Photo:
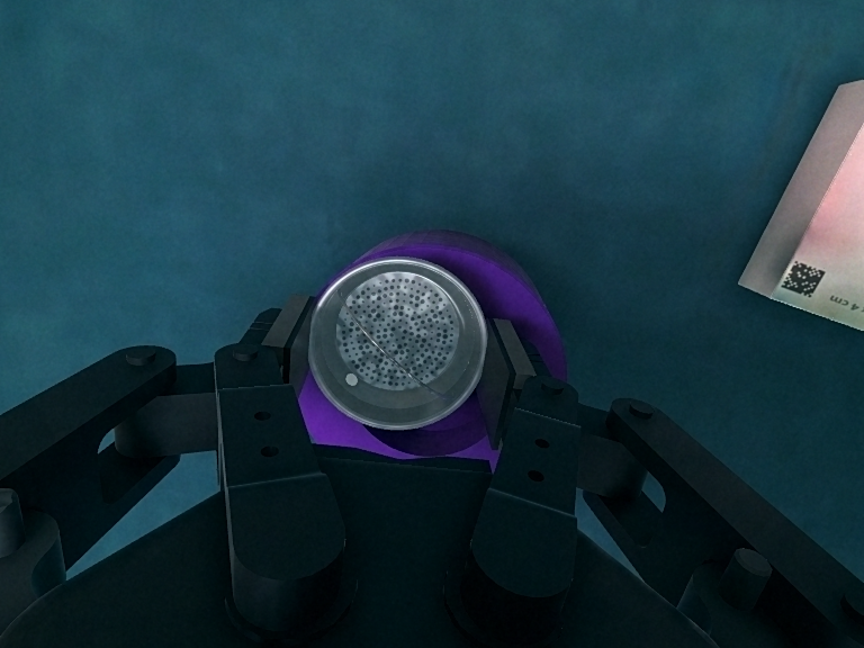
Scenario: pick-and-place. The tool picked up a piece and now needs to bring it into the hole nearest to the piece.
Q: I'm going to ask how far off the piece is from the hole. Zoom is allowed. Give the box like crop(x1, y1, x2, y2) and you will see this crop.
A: crop(150, 150, 600, 600)
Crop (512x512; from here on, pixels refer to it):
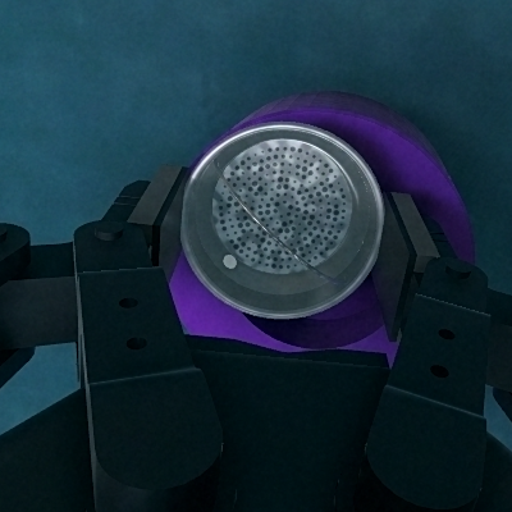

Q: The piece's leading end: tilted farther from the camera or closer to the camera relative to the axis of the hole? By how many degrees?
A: Farther, 4.1°

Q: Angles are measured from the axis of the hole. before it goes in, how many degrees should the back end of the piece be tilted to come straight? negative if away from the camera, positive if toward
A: -4.1°

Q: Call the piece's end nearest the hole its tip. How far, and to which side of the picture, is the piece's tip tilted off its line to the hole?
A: 7.6° to the left

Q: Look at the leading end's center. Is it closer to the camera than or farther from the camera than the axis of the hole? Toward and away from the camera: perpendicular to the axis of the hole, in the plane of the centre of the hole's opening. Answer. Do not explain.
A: Closer

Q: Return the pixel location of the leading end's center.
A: [282, 208]

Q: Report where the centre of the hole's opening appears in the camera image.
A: [315, 266]

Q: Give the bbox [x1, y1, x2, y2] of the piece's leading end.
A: [204, 131, 359, 280]

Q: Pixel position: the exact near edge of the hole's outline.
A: [344, 180]

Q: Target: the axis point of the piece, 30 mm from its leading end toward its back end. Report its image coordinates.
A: [283, 245]

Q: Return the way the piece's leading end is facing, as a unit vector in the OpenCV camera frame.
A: [-0.07, -0.26, 0.96]

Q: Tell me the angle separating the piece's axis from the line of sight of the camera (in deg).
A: 15.9°

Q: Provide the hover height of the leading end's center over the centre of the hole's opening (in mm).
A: 3 mm

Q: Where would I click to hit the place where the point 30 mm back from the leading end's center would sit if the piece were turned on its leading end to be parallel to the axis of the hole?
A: [264, 248]

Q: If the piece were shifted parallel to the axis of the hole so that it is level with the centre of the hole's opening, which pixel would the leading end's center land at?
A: [284, 205]

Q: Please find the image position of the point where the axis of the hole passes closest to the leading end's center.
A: [314, 270]
